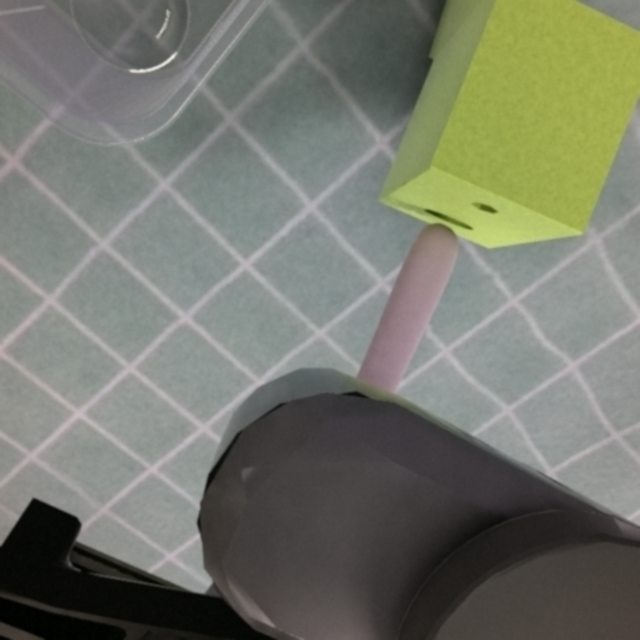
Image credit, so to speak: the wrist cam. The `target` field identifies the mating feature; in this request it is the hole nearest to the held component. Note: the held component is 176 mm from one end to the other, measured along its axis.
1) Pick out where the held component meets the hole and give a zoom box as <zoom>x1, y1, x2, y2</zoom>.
<zoom>350, 130, 600, 380</zoom>
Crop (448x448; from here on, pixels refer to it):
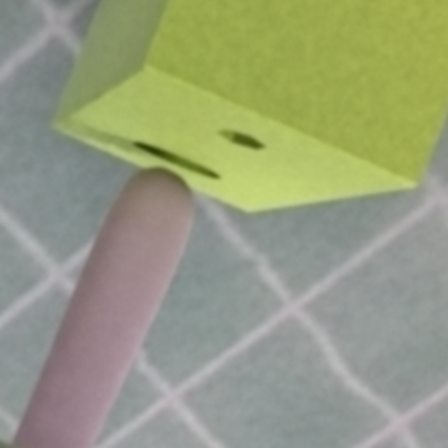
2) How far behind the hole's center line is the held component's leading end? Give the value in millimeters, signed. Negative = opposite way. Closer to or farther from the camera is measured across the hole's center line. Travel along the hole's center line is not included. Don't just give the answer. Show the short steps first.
Leading end at [172, 171], hole at [176, 160]
Gap along the axis ≈ 2.4 mm
Pushed straight in, it lands at [176, 160]
Its miss has a component of 0.2 px toward the viewer
Scale that way ≈ 1.1 px/mm
Offset = 0.2 / 1.1 = 0.2 mm
Answer: -0.2
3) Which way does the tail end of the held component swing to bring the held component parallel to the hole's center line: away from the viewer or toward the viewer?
away
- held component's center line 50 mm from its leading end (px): [65, 403]
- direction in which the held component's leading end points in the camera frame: [0.43, -0.88, 0.21]
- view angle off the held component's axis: 65°
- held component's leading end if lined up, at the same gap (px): [172, 172]
